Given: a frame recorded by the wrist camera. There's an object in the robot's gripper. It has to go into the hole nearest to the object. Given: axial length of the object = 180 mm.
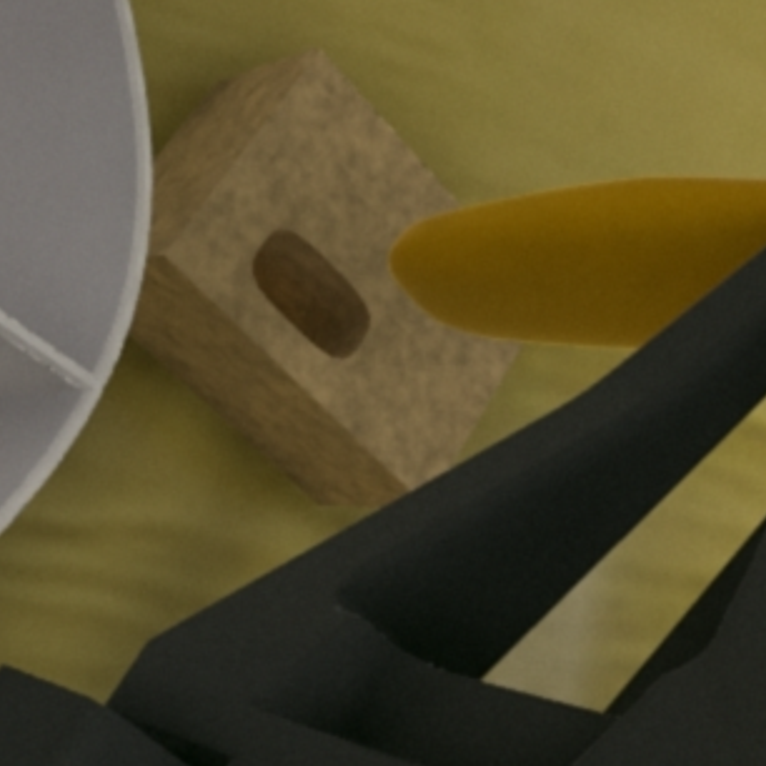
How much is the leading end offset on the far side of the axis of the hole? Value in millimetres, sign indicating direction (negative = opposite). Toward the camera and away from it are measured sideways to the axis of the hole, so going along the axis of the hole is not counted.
-6.5

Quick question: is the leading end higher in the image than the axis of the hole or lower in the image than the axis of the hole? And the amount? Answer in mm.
0.0 mm

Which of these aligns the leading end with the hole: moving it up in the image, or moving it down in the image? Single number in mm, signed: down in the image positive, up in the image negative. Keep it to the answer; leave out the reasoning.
0.0

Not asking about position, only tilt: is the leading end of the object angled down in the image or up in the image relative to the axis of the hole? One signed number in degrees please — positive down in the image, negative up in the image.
-2.9

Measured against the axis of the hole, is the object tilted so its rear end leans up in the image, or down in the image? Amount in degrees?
2.9° down

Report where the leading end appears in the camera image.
(413, 280)

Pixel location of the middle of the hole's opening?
(312, 294)

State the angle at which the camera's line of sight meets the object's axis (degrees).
37.4

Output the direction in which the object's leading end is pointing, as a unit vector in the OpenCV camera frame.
[-0.67, 0.03, 0.74]

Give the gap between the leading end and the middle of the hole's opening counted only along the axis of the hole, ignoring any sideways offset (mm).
32.7

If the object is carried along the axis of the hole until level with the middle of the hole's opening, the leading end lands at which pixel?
(276, 300)
